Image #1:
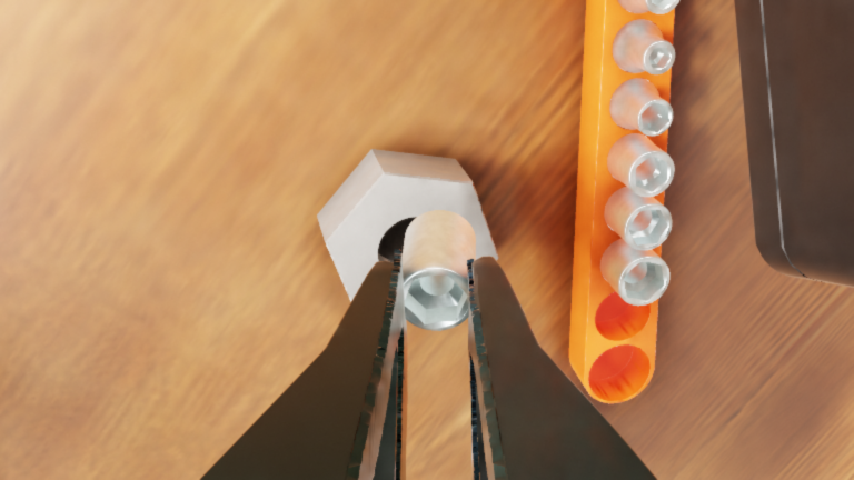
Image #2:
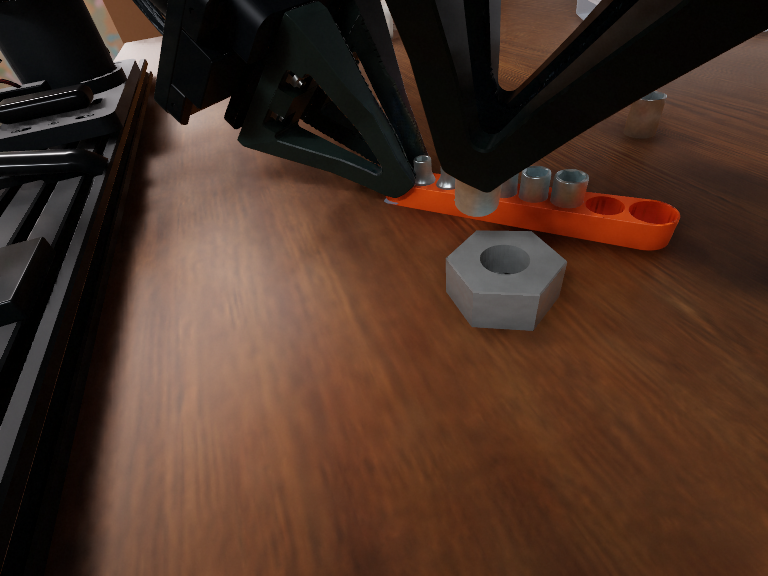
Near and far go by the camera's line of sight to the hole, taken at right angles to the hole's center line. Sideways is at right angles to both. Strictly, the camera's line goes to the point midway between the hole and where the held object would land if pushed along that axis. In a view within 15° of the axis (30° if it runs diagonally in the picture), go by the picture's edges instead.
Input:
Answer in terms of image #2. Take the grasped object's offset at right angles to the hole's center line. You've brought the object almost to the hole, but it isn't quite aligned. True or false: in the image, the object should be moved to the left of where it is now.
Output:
False

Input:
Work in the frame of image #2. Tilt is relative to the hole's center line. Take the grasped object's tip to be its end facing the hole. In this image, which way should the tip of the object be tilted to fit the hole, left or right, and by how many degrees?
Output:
Right, 4 degrees

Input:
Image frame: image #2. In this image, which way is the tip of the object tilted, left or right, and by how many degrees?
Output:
Left, 4 degrees

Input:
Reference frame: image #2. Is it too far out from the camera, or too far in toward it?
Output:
Too far out from the camera, 4 mm.

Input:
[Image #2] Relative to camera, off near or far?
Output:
Far

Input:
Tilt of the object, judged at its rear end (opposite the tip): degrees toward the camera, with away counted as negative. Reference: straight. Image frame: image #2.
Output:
16°

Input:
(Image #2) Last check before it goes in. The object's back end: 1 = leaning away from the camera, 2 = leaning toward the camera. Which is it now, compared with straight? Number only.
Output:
2

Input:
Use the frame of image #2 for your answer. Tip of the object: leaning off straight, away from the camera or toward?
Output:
Away
